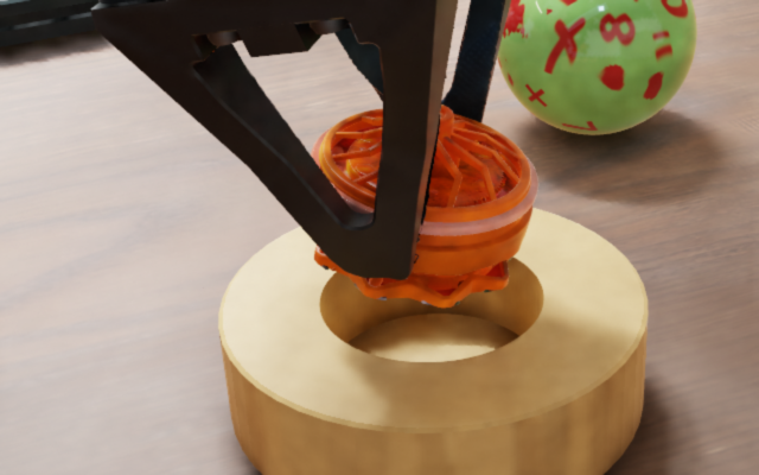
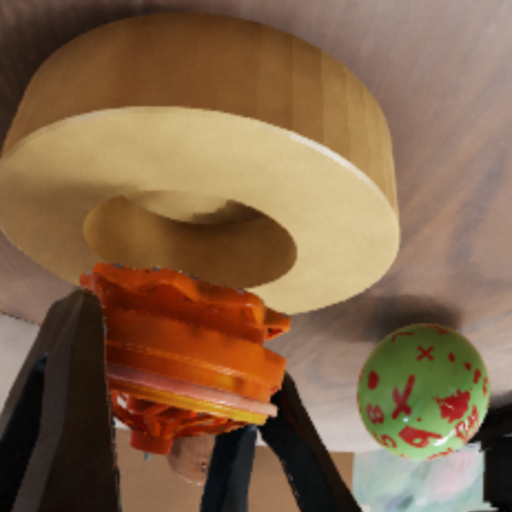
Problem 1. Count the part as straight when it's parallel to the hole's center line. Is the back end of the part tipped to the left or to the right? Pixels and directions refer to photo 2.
left
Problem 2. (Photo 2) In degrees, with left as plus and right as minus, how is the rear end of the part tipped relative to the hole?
+6°
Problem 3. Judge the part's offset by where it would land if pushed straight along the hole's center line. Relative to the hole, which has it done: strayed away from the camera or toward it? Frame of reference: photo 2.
toward
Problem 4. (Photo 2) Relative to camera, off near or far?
Near
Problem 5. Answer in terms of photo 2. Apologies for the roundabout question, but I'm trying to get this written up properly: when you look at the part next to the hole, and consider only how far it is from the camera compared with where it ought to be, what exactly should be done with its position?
Move it farther from the camera
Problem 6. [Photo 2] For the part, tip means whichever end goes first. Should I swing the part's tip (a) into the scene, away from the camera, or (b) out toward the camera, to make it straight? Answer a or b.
a
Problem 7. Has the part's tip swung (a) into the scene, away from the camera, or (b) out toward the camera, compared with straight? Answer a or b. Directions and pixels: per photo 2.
b
